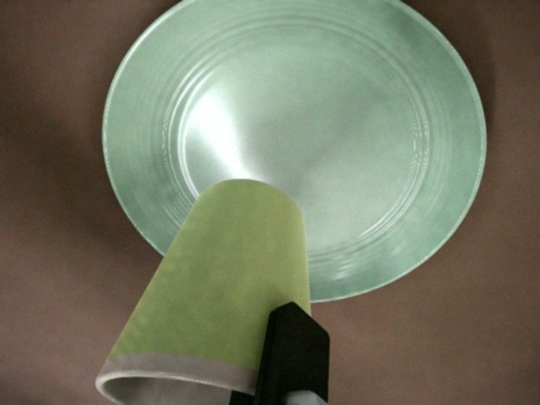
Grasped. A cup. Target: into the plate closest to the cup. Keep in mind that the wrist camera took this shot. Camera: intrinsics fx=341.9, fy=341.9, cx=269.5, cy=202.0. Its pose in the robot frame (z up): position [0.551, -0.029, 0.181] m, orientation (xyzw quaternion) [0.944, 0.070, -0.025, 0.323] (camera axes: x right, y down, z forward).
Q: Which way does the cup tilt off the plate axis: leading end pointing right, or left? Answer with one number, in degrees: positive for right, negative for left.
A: 1

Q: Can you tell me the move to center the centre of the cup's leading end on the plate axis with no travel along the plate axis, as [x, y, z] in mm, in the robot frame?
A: [16.1, 7.3, 0.0]

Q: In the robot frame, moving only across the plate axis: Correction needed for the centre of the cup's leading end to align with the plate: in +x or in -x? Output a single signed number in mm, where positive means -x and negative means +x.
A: -16.1

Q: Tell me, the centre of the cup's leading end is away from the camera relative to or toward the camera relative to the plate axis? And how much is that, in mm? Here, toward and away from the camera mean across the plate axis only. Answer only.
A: 7.4 mm away

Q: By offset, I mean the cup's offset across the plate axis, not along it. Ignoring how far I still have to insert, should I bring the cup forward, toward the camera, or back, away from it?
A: I should bring it forward.

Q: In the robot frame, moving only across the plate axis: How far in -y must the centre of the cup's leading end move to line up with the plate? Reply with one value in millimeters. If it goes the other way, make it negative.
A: -7.3
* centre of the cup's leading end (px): (250, 216)

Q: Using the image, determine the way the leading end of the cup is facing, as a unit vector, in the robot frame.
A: [0.02, 0.17, -0.98]
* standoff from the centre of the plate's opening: 16.8 mm
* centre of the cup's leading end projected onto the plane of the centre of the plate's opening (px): (254, 196)
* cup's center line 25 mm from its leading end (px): (241, 255)
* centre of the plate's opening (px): (284, 190)

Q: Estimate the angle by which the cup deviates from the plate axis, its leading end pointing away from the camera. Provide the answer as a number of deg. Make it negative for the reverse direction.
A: -10

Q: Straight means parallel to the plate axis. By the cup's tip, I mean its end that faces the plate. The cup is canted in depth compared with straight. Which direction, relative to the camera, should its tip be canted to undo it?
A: Away from the camera
